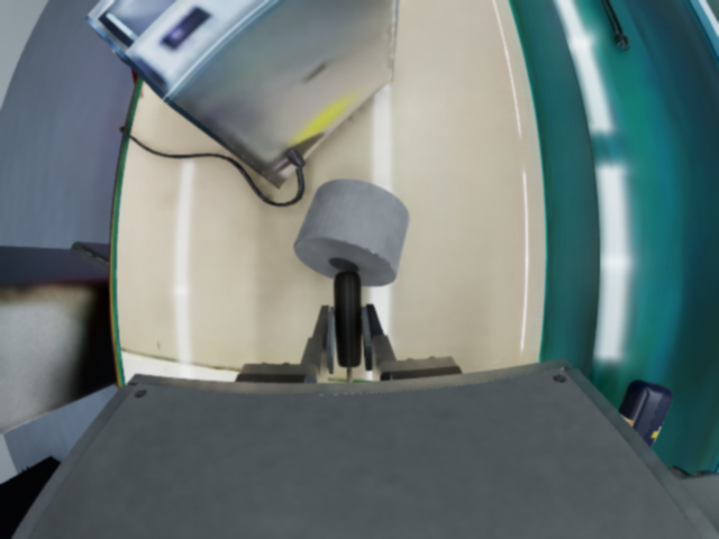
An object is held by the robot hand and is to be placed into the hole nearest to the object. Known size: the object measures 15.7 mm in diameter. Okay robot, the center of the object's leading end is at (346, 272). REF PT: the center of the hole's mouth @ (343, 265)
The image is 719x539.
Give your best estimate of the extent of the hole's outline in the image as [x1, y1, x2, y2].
[329, 258, 358, 271]

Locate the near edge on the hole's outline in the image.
(345, 259)

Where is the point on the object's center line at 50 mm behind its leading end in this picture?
(349, 361)

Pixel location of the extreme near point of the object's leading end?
(348, 270)

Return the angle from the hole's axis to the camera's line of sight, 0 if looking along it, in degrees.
68°

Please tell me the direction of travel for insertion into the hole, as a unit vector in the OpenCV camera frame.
[0.26, -0.89, 0.37]

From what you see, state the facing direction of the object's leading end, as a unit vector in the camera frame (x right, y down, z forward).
[-0.03, -0.99, 0.16]

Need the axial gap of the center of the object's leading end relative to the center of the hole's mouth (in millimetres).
3 mm

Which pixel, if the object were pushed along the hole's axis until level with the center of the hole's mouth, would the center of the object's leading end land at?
(348, 268)

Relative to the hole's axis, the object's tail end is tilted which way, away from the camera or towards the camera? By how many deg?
away, 11°

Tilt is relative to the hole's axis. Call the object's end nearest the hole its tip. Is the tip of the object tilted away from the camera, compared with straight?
No

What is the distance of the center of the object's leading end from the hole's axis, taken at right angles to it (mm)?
4 mm

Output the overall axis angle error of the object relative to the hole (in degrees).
22°
